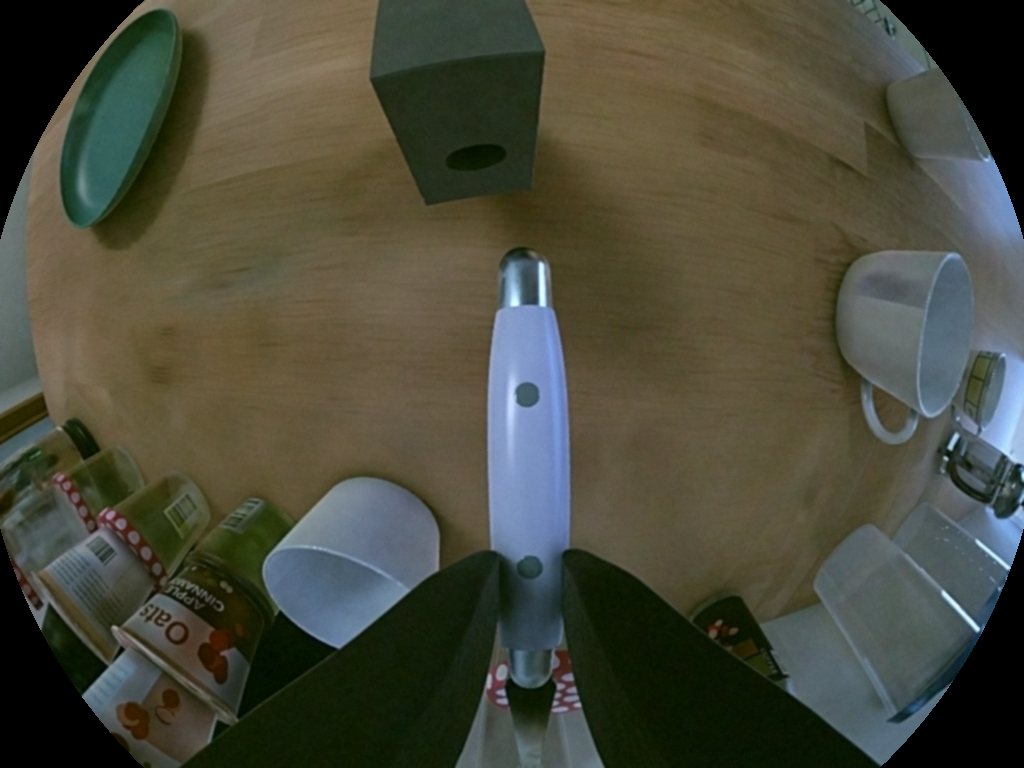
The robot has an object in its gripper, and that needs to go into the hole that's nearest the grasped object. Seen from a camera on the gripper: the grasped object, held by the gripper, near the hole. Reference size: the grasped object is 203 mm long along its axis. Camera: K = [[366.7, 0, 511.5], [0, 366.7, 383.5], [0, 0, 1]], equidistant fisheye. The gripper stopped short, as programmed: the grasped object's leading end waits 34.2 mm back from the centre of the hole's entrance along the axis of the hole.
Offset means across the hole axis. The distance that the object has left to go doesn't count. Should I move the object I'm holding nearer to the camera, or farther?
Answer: I should move it farther.
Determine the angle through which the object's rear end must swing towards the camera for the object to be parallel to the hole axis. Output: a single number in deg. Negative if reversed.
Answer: -11
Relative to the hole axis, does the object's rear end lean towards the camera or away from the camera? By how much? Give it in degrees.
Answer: Towards, 11 degrees
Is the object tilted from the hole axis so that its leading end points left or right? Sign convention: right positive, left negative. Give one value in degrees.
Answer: +7
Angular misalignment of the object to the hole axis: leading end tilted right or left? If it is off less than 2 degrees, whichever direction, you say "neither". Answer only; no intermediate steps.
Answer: Right
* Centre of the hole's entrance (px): [475, 158]
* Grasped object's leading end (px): [523, 249]
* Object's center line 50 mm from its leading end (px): [528, 456]
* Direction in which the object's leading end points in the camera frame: [-0.01, -0.98, 0.21]
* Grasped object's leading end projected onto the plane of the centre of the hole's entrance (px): [503, 144]
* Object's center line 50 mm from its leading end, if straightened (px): [556, 451]
